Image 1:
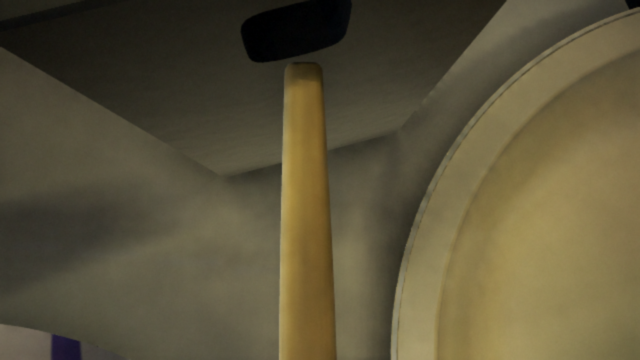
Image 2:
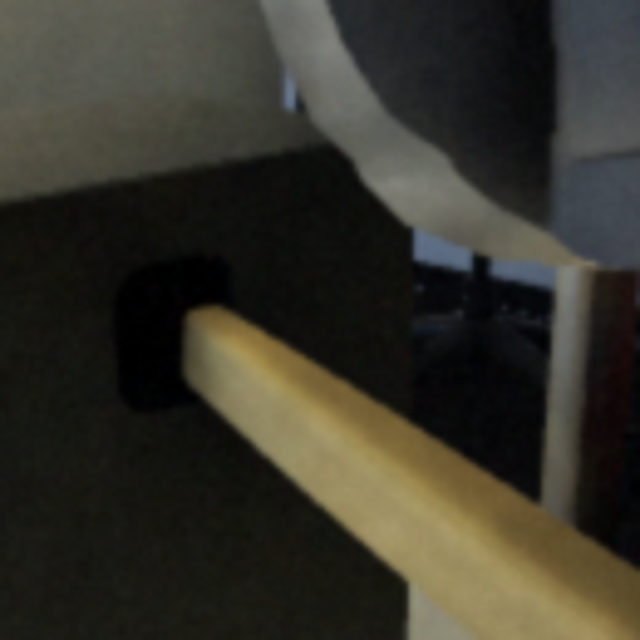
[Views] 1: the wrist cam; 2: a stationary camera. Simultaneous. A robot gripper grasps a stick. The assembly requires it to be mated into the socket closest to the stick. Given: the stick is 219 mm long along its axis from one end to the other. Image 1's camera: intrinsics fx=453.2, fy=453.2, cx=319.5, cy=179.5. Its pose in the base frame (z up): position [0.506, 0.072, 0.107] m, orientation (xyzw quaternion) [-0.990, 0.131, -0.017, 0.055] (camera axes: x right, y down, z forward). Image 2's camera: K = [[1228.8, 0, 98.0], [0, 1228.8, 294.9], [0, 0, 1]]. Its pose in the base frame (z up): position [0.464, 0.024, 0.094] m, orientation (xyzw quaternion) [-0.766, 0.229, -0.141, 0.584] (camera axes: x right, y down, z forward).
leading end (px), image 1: [303, 71]
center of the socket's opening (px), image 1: [297, 32]
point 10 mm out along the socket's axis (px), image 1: [326, 138]
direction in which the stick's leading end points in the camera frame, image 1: [-0.02, -0.99, 0.12]
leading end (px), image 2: [204, 344]
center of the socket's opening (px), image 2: [176, 332]
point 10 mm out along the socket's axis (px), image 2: [269, 371]
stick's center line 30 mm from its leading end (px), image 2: [464, 540]
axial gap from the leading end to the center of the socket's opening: 3.7 mm
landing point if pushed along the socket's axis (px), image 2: [172, 331]
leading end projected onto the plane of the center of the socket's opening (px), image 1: [292, 32]
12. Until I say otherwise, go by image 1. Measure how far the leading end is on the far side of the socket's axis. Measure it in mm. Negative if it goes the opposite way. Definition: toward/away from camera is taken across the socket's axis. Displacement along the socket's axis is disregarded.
-0.2
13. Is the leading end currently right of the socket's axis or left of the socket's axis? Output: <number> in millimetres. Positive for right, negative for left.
-0.4
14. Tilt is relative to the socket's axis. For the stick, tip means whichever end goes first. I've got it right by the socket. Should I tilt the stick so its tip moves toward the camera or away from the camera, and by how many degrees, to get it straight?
Tip toward the camera, 1.7°
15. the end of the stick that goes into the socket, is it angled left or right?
right
